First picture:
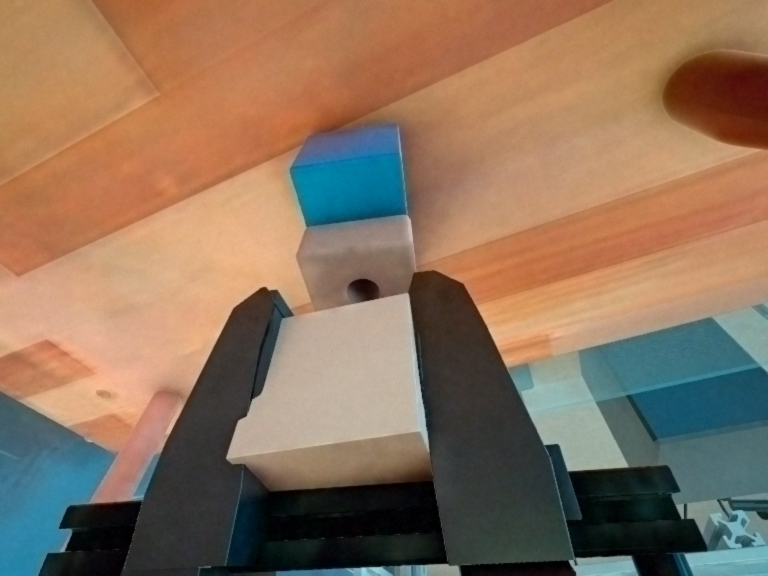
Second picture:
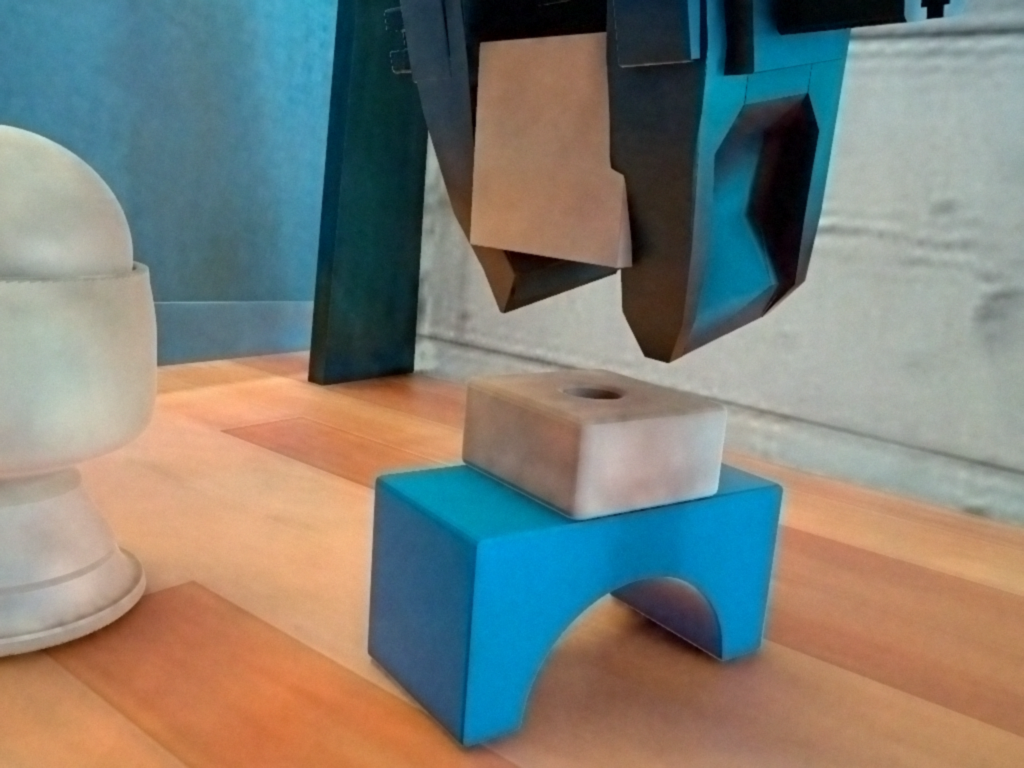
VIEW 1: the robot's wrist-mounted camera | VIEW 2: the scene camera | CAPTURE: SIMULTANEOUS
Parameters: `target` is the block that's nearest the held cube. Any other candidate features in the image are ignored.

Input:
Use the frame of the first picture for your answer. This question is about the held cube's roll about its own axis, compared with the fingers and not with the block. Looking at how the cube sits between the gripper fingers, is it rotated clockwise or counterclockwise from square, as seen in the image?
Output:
Counterclockwise
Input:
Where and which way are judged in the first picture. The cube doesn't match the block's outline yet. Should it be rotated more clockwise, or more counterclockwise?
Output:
It should be rotated more clockwise.
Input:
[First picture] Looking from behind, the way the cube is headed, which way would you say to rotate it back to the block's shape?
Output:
Clockwise.
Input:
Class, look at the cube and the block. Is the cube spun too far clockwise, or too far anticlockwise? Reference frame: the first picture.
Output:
anticlockwise
